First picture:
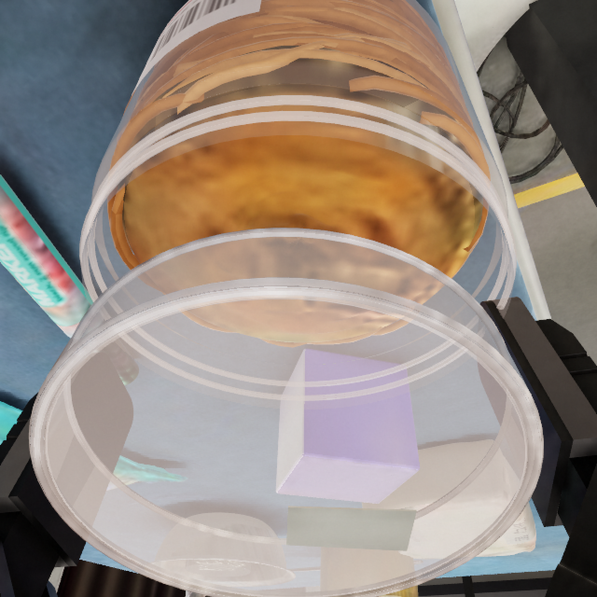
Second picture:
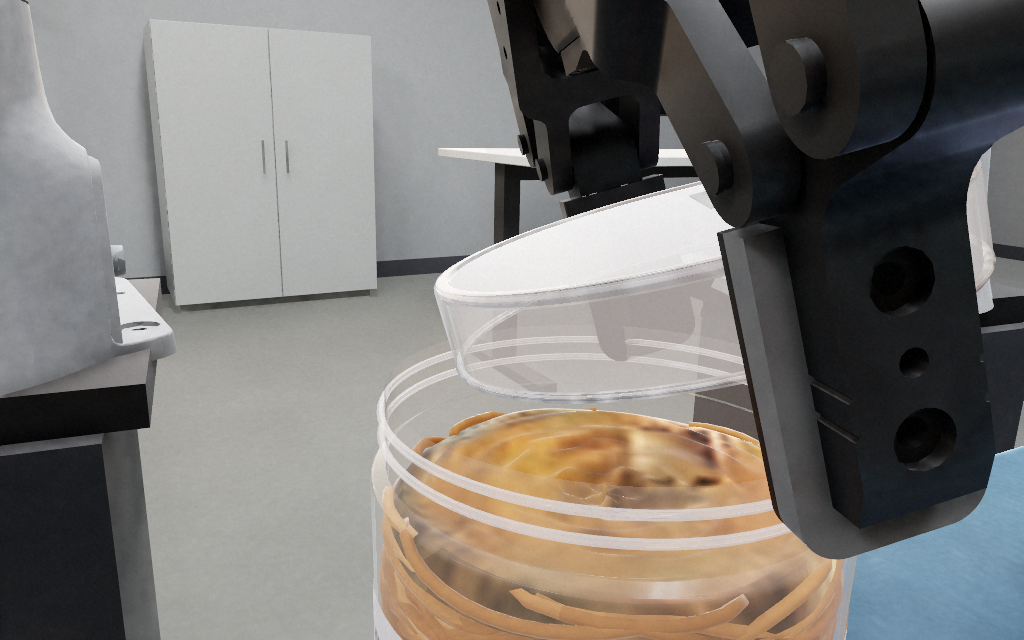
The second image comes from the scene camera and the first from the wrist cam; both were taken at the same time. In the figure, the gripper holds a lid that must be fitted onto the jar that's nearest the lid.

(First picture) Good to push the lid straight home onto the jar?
Not yet. Tilt the lid's rear end 16.5° away from the viewer, pivoting on its leading end. Move the lid 1 mm to the right and 13 mm toward the viewer. Then guide it straight on.
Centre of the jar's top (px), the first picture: [296, 305]
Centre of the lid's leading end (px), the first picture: [288, 423]
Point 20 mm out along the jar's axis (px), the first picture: [293, 399]
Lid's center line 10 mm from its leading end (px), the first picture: [286, 468]
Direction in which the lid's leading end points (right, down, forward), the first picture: [0.01, -0.57, 0.82]
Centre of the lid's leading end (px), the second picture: [699, 299]
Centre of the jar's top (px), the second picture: [611, 398]
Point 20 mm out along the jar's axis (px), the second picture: [617, 285]
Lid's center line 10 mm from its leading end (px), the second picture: [686, 241]
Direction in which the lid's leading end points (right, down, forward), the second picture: [0.26, 0.94, 0.22]
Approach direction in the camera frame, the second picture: [-0.02, 0.97, 0.25]
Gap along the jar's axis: 18 mm
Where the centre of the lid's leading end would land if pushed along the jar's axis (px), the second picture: [690, 403]
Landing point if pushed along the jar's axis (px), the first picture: [291, 343]
